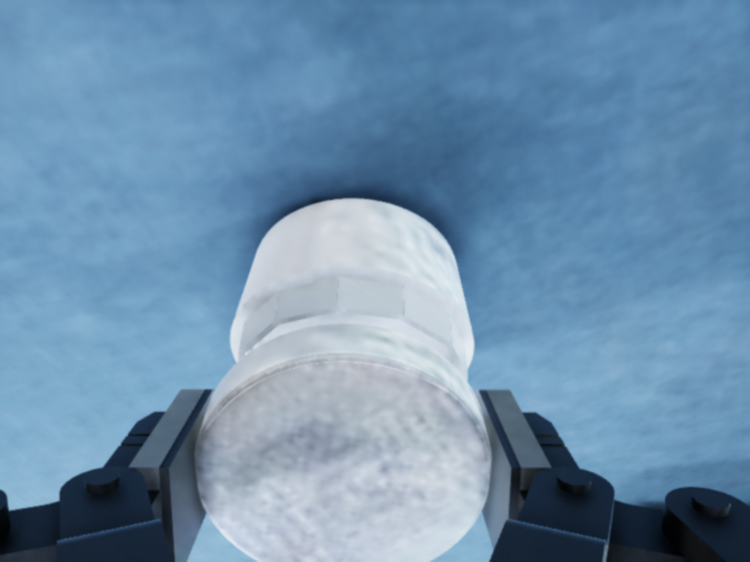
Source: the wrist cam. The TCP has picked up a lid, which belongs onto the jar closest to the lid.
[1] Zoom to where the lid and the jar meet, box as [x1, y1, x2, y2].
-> [140, 132, 570, 562]
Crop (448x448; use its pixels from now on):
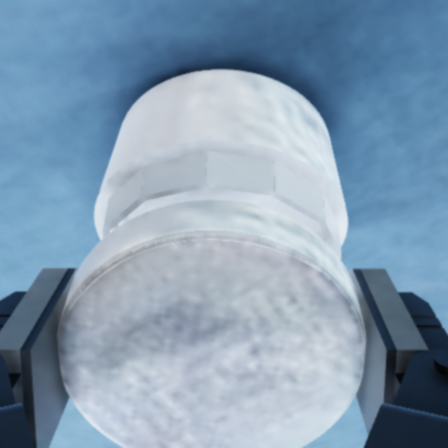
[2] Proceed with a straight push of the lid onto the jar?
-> No. Tilt the lid's tail end 20° away from the camera, pivoting on its leading end. Then push it straight on.
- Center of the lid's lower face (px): (213, 321)
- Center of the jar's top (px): (219, 261)
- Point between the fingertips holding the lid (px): (214, 317)
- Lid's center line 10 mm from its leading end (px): (212, 357)
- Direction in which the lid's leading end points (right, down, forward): [-0.01, -0.45, 0.89]
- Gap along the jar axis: 0.0143 m
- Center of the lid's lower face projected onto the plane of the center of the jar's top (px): (216, 261)
